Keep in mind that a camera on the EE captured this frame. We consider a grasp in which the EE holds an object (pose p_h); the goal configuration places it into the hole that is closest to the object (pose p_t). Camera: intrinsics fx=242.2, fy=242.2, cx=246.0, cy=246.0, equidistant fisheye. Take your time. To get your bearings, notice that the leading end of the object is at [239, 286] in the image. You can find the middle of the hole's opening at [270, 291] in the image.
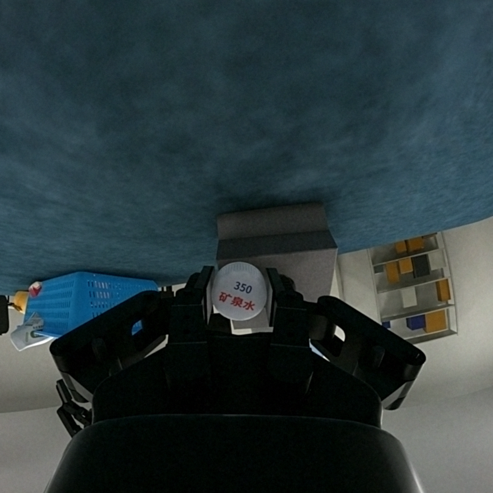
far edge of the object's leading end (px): [241, 309]
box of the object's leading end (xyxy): [213, 261, 264, 309]
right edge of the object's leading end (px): [264, 284]
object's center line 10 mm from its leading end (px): [239, 292]
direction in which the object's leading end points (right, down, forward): [-0.02, -0.22, 0.98]
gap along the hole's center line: 16 mm
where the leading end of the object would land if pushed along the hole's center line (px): [239, 269]
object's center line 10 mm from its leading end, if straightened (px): [239, 298]
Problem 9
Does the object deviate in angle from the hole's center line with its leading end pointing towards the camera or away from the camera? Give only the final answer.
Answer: away
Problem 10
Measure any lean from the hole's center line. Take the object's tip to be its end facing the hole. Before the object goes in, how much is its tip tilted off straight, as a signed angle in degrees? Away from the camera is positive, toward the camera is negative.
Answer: +23.7°
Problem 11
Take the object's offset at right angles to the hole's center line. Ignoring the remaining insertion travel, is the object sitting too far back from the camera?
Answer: No.
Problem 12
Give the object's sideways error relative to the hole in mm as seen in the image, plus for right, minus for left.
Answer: -22 mm
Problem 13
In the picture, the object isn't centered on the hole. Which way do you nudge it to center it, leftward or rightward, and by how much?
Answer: Rightward, 22 mm
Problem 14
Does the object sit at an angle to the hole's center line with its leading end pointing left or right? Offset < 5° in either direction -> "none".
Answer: none
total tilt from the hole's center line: 23.9°
